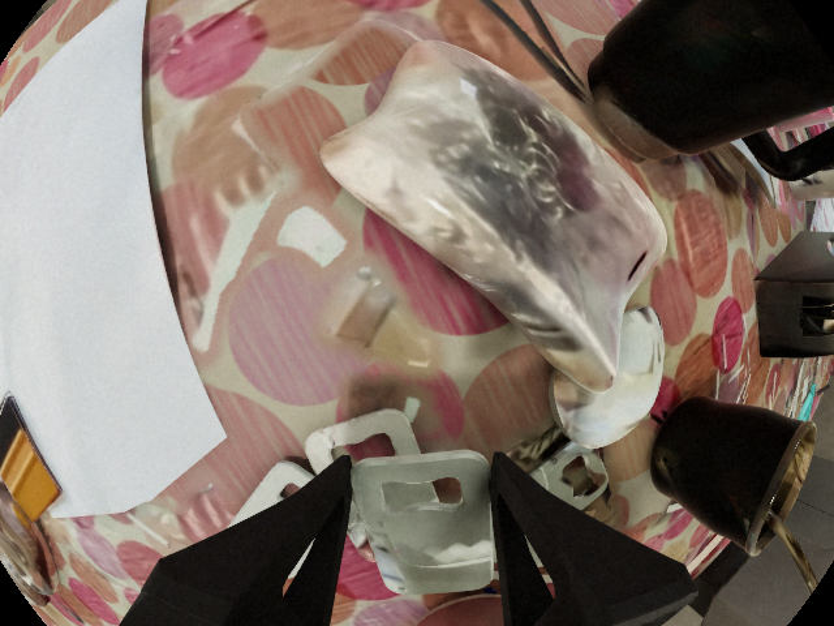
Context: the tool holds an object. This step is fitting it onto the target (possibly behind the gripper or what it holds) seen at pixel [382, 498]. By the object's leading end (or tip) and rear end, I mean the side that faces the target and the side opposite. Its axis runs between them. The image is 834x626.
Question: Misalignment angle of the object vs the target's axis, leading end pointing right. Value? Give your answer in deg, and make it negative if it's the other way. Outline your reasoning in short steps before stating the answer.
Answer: Leading end at [430, 534]
10 mm back along its center line: [429, 552]
If it were straight, that would be at [434, 550]
The difference has a component of 5.4 px left
At about 2.68 px/mm, that's 5.4 / 2.68 = 2.0 mm
Its rear end leans asin(2.0 / 10) = 12° that way, so its leading end points right
Answer: 12
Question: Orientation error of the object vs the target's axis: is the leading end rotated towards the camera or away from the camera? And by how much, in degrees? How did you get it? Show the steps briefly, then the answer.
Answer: If it were straight, the object would be seen about 42° from end-on
It's seen about 48° from end-on
Its rear end leans 48 - 42 = 6° away from the camera, so its leading end points towards the camera
Answer: 6 degrees towards
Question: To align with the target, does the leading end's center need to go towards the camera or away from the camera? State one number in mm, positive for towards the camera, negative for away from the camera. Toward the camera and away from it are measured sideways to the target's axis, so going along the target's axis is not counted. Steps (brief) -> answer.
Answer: Leading end at [430, 534], target at [382, 498]
Gap along the axis ≈ 29.4 mm
Pushed straight on, it lands at [419, 496]
Its miss has a component of 3.8 px away from the camera
Scale that way ≈ 1.68 px/mm
Offset = 3.8 / 1.68 = 2.3 mm
Answer: 2.3
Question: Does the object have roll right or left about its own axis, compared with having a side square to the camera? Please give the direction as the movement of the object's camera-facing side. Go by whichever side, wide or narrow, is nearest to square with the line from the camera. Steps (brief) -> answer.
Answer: Across its leading end, its midline runs from [370, 536] to [491, 527]
Square to the camera, that would run from [369, 531] to [491, 532]
So it's rolled about 7° left
Answer: left
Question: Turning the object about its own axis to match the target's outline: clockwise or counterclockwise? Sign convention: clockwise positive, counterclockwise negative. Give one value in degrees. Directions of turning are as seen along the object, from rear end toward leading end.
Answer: -10
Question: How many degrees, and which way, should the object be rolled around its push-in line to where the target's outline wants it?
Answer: 10° counterclockwise.
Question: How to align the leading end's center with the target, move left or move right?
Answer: left
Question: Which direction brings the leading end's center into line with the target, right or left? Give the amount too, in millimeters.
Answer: 17.2 mm left
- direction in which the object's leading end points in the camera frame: [0.04, -0.18, 0.98]
